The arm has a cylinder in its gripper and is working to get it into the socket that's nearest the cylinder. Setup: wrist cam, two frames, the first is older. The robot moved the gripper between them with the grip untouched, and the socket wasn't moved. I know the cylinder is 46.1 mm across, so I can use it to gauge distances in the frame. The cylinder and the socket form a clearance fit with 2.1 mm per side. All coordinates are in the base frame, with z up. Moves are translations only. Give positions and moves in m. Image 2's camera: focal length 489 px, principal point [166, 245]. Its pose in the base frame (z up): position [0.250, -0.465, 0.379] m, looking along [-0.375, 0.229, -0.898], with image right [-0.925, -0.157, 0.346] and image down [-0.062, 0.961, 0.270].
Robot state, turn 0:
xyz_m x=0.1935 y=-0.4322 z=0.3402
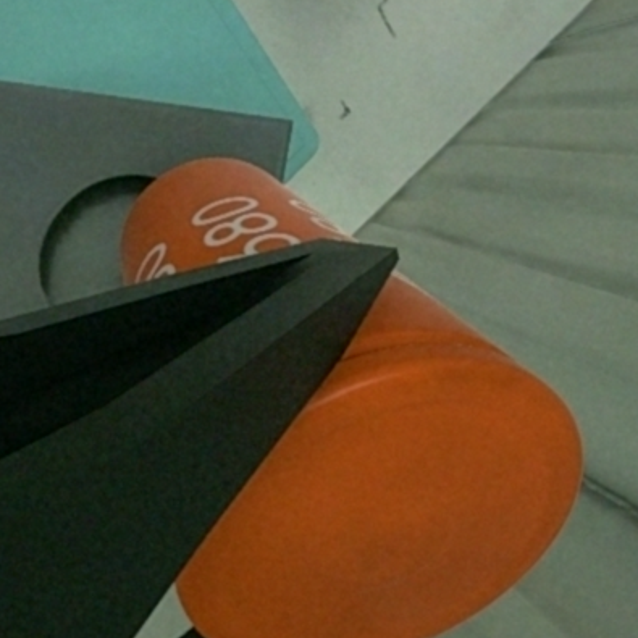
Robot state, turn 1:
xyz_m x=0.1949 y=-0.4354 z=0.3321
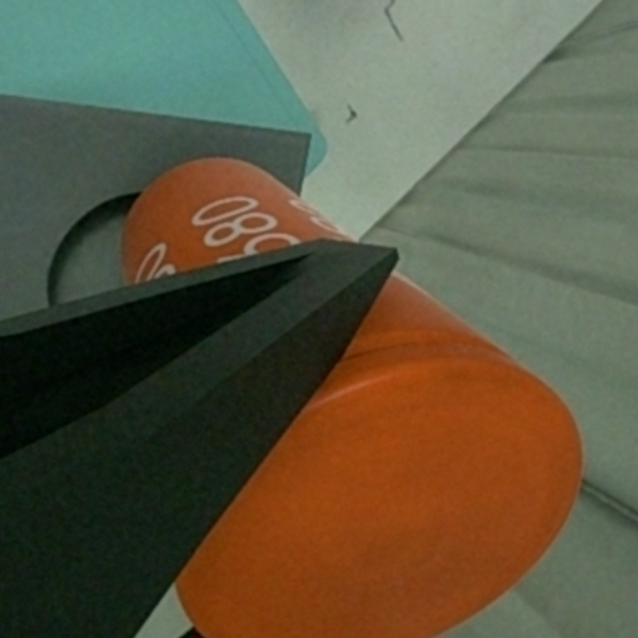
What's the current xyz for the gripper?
x=0.1949 y=-0.4354 z=0.3321
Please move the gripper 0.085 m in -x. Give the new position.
x=0.1099 y=-0.4354 z=0.3321
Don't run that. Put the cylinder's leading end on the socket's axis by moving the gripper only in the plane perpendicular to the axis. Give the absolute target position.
x=0.2073 y=-0.4209 z=0.3321
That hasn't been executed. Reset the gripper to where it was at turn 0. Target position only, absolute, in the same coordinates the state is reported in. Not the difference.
x=0.1935 y=-0.4322 z=0.3402
